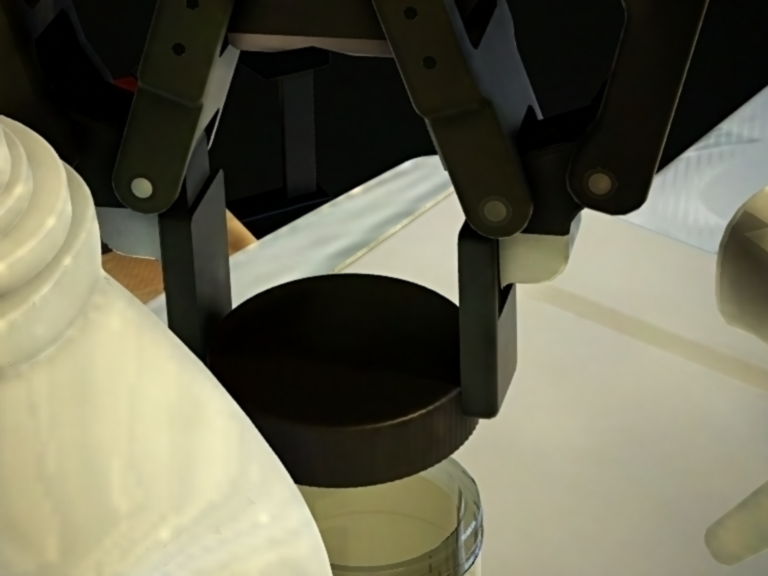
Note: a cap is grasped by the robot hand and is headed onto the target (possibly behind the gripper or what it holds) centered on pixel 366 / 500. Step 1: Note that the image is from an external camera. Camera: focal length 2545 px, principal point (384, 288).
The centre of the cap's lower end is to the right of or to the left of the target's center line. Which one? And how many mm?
left, 3.4 mm

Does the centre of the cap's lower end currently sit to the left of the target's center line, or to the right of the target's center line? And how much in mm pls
left, 3.4 mm

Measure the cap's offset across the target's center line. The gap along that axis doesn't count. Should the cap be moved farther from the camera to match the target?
Yes
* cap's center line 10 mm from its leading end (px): (343, 360)
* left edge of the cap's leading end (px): (207, 410)
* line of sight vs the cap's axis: 53.9°

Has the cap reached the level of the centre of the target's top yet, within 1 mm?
no
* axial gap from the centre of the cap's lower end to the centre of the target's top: 30.9 mm
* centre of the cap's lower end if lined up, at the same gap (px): (362, 371)
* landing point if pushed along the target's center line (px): (349, 534)
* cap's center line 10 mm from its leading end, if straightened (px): (343, 360)
